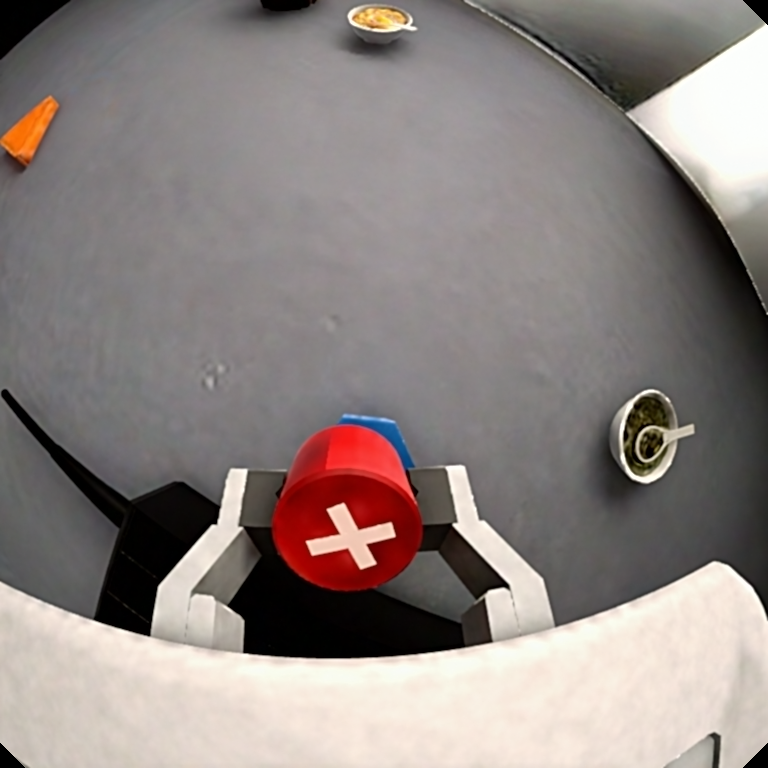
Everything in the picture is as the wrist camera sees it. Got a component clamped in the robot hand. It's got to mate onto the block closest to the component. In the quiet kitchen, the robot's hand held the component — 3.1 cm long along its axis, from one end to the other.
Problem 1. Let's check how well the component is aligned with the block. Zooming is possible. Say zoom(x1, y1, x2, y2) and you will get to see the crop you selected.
zoom(240, 380, 490, 630)
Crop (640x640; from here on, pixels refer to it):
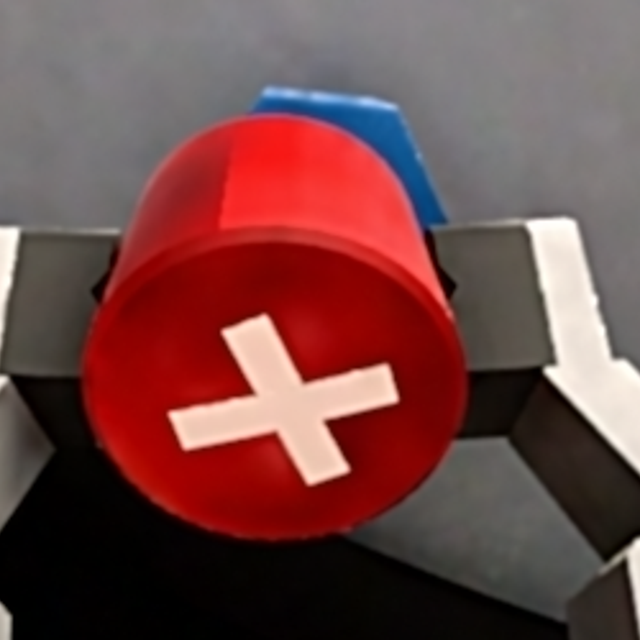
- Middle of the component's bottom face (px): (274, 248)
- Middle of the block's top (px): (318, 218)
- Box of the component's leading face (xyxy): [133, 113, 415, 368]
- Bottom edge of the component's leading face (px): (277, 369)
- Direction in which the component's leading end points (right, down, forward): [-0.09, -0.16, 0.98]
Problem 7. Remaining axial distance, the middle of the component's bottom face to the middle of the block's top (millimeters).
Can't tell exactly when looking along the axis: about 6 to 18 mm. A look from the side would help.
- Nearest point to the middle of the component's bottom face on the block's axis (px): (322, 235)
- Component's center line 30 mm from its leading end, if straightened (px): (271, 325)
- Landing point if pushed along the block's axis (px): (275, 230)
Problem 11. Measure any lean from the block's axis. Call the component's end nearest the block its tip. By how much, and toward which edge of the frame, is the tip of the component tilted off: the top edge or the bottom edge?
13° toward the top edge
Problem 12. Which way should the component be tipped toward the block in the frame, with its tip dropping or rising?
dropping
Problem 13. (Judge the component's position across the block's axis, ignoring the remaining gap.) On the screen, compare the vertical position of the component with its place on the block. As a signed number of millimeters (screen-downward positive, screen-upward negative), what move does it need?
-1.5 mm
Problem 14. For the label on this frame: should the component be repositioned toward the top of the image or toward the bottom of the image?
Top
